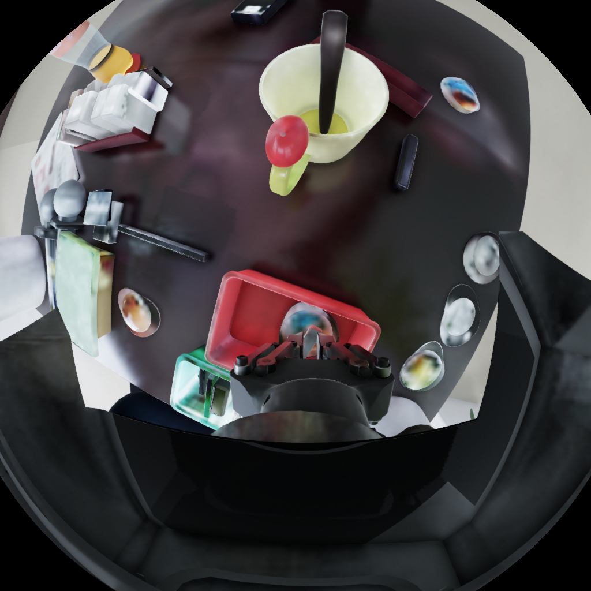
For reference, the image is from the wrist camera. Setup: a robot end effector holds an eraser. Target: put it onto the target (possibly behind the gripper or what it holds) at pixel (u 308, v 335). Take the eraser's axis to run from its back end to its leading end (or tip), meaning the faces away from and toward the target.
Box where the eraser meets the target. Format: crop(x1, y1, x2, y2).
crop(260, 270, 360, 370)
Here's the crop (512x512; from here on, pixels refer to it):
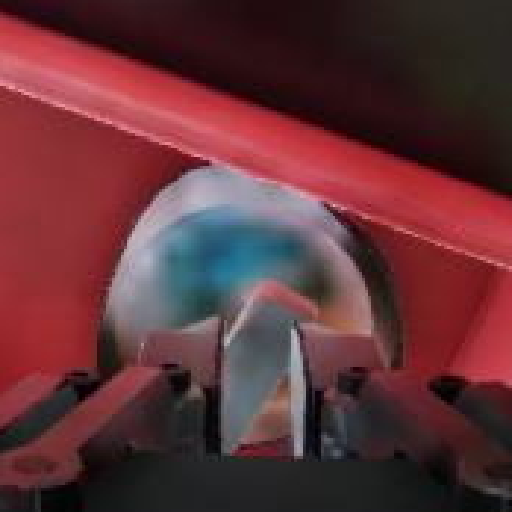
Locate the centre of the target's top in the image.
x=249, y=335
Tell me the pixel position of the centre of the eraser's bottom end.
x=247, y=359
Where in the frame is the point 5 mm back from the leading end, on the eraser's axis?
x=246, y=371
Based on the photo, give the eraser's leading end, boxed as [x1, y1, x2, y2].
[178, 274, 318, 439]
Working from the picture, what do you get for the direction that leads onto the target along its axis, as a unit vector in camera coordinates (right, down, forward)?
[0.07, -0.23, 0.97]
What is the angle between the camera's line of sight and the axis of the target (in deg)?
23°
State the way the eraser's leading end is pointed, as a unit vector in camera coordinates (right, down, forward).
[0.07, -0.29, 0.95]
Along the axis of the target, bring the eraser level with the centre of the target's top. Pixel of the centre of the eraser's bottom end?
x=248, y=334
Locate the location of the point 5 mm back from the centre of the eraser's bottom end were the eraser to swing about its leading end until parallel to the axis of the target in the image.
x=246, y=370
